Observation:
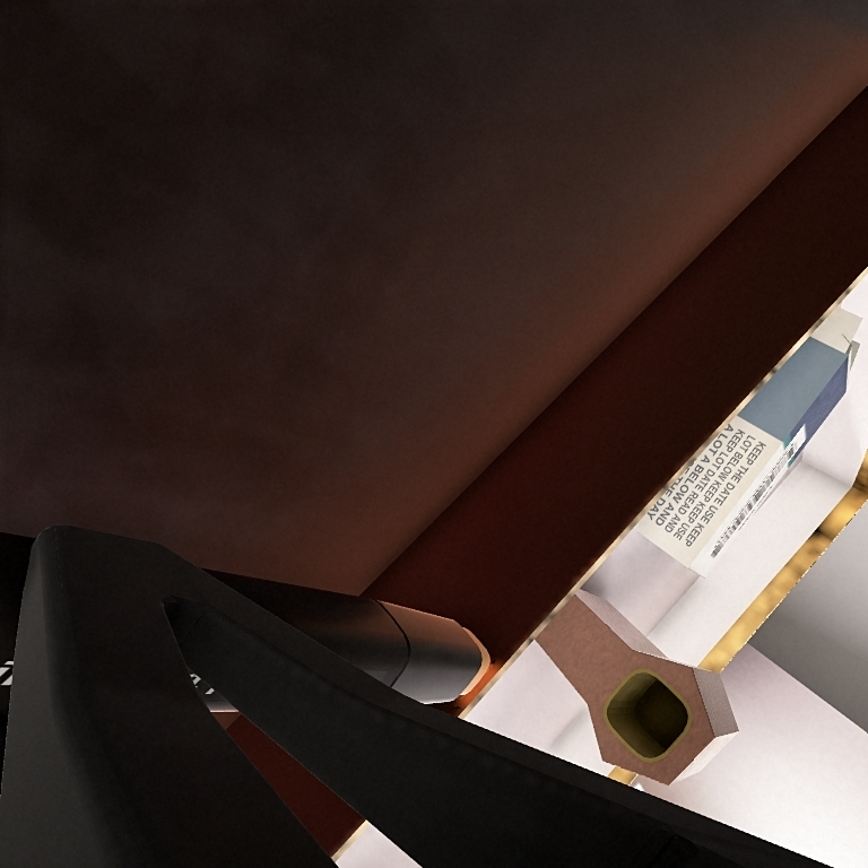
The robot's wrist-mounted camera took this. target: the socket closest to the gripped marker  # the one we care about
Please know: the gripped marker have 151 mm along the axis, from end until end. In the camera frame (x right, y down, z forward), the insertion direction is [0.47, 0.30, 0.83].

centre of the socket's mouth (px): (646, 714)
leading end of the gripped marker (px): (463, 660)
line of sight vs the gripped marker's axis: 31.0°
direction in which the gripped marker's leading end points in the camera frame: [0.55, 0.29, 0.79]
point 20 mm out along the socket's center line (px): (629, 715)
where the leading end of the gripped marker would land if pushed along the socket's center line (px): (608, 676)
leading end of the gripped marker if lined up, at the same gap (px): (517, 722)
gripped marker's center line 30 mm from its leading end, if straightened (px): (379, 651)
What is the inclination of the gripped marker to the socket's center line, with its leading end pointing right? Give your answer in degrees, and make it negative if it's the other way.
+5.2
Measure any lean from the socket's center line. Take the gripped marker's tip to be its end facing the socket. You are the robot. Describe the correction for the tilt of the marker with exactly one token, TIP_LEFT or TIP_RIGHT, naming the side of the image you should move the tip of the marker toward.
TIP_LEFT
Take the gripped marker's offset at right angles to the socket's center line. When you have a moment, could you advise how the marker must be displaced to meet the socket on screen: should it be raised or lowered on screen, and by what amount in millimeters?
Lowered, 10.7 mm
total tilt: 5.2°
